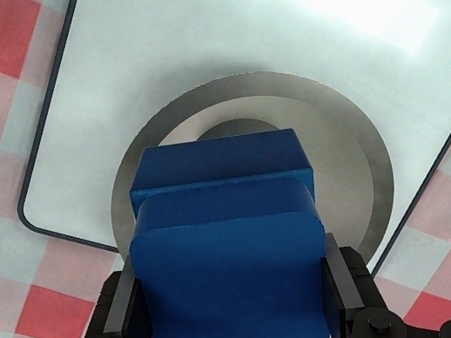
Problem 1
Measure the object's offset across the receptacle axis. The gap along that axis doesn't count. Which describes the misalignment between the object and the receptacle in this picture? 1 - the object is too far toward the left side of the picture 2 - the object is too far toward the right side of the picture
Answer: 1
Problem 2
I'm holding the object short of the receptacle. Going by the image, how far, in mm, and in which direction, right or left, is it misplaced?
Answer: 11 mm, left
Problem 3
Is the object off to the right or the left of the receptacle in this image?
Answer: The left
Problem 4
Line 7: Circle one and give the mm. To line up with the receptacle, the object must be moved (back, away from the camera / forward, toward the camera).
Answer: Back, away from the camera, 16 mm
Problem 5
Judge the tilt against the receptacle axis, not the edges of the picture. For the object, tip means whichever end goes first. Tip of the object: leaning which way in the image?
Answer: Right
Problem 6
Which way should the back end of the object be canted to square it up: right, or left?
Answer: It should be canted right.
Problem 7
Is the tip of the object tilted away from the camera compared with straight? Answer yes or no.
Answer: no
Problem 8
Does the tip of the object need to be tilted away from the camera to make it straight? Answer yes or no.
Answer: yes
